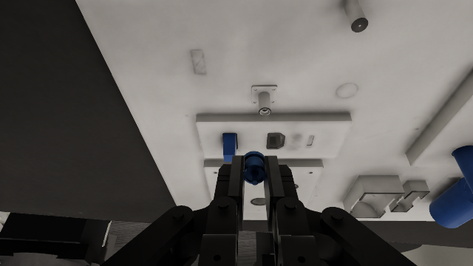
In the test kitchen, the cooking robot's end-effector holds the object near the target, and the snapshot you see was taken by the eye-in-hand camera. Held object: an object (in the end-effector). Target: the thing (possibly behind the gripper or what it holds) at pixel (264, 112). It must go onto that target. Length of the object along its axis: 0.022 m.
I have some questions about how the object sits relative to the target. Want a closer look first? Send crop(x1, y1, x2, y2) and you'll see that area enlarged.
crop(150, 70, 300, 220)
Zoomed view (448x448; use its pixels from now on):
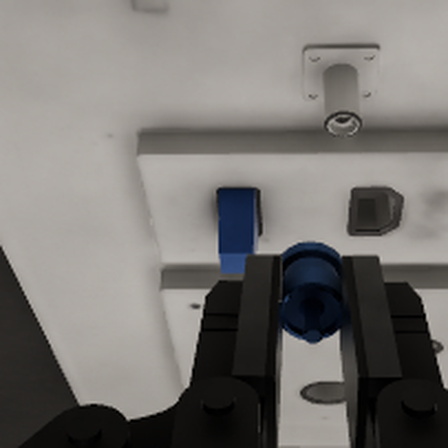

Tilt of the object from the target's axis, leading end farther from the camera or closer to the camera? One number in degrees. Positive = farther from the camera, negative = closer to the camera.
26

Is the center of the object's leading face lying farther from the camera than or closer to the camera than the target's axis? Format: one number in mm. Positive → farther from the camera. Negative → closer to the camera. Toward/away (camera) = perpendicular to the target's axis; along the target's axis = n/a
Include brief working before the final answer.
Leading end at [310, 270], target at [343, 125]
Gap along the axis ≈ 34.6 mm
Pushed straight on, it lands at [307, 140]
Its miss has a component of 13.4 px farther from the camera
Scale that way ≈ 2.9 px/mm
Offset = 13.4 / 2.9 = 4.6 mm
Answer: 4.6

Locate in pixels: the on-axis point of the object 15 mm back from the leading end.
[311, 313]

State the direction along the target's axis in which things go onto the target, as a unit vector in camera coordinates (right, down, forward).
[0.02, -0.80, 0.61]

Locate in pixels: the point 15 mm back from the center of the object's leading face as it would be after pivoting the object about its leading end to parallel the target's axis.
[311, 336]
